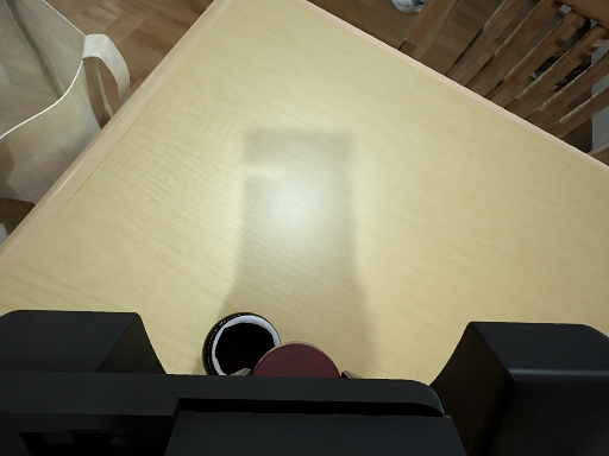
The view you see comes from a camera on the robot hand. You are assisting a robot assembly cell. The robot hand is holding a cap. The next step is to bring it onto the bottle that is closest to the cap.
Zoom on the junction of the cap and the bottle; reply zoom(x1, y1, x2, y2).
zoom(190, 236, 410, 456)
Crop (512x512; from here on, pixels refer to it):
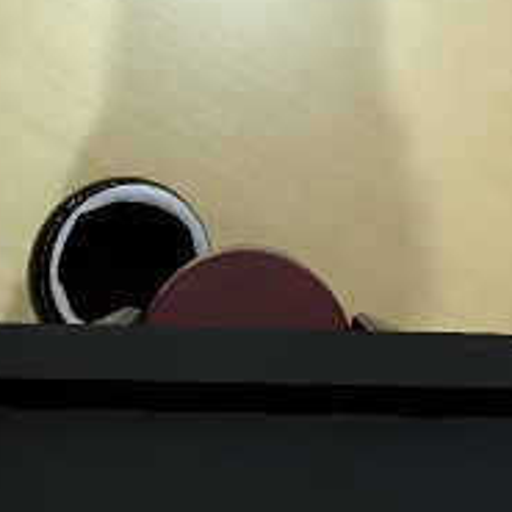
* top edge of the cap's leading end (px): (246, 243)
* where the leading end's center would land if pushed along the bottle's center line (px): (212, 348)

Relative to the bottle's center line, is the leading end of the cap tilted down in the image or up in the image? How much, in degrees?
Can't tell exactly from this view: somewhere between 16° up and 16° down. A closer look or another angle would help.
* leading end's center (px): (245, 356)

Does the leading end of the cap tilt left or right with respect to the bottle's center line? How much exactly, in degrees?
Can't tell exactly from this view: somewhere between 2° left and 30° right. A closer look or another angle would help.
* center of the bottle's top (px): (132, 265)
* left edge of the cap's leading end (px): (137, 353)
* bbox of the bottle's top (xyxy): [50, 184, 210, 351]

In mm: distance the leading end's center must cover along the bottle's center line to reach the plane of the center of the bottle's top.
Can't tell exactly when looking along the axis: probably 23 to 44 mm. A side view would settle it.

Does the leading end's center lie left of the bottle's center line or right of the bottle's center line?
right

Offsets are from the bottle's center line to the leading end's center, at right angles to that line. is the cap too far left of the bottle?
no

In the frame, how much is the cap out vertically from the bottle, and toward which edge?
17.5 mm, toward the bottom edge
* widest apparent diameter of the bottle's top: 169 px
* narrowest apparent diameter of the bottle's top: 158 px
